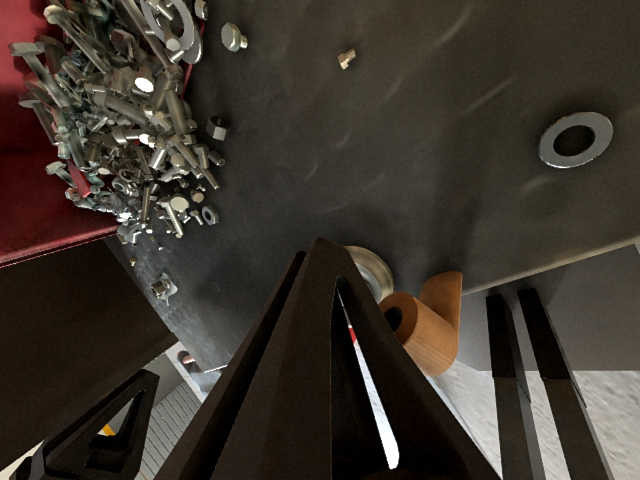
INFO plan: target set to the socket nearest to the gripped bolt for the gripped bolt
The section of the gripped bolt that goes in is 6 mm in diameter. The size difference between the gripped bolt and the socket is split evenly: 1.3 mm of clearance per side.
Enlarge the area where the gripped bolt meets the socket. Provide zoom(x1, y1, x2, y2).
zoom(340, 260, 440, 360)
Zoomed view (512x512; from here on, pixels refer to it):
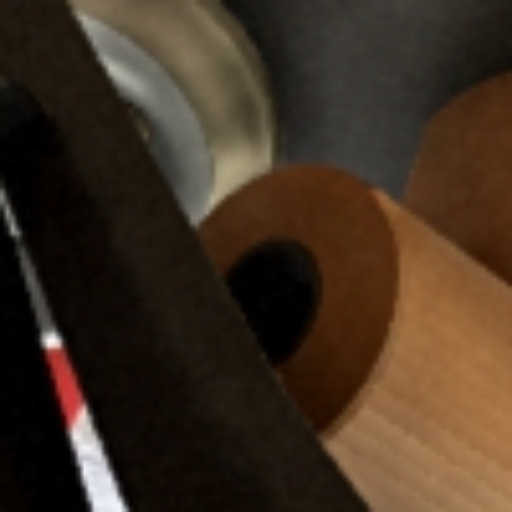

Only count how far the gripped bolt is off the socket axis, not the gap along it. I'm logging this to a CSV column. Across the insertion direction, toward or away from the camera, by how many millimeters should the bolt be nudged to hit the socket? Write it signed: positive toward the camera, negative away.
11.2

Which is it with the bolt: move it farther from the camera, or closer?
Move it closer to the camera, 11.2 mm.

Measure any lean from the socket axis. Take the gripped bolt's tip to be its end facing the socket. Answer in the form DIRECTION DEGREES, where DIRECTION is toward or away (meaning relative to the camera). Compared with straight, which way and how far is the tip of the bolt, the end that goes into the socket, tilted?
away 7

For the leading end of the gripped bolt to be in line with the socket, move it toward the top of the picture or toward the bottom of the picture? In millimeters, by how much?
down, 4.1 mm

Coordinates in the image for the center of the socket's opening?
(263, 304)

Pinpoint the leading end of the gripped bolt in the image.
(130, 146)

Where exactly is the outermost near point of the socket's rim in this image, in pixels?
(300, 331)

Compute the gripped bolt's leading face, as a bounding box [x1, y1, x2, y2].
[102, 111, 159, 183]

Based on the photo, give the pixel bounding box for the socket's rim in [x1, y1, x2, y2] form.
[217, 248, 312, 363]

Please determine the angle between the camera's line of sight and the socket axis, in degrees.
49°

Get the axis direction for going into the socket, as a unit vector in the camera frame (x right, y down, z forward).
[0.78, 0.56, 0.28]

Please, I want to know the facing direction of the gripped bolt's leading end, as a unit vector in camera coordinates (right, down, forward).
[0.77, 0.50, 0.39]

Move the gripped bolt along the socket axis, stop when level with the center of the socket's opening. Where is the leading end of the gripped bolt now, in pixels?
(209, 202)
